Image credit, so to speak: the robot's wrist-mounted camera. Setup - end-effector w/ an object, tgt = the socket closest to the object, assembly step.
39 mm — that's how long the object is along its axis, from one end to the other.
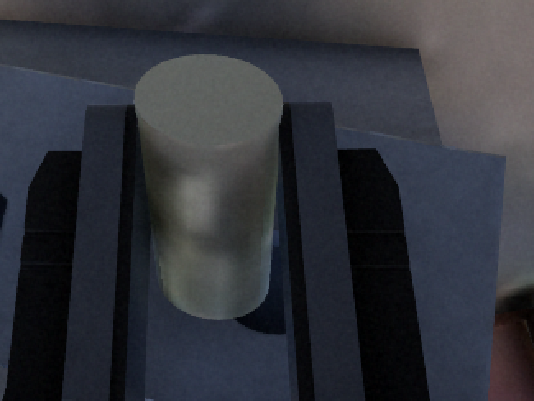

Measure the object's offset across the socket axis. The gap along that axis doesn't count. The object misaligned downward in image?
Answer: Yes
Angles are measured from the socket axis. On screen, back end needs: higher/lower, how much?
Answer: Lower, 28°
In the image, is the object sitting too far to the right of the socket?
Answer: No
